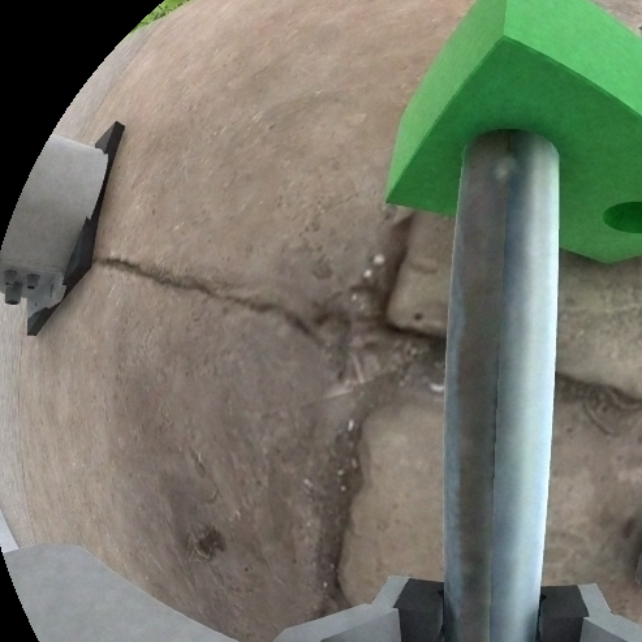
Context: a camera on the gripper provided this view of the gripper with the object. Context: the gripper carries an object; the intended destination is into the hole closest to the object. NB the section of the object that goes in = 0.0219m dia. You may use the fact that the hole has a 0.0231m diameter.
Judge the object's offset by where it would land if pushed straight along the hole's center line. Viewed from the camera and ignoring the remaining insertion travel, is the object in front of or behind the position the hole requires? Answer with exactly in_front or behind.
in_front
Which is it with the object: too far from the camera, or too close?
Too close to the camera, 2.7 mm.
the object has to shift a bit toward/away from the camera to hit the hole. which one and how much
away, 2.7 mm
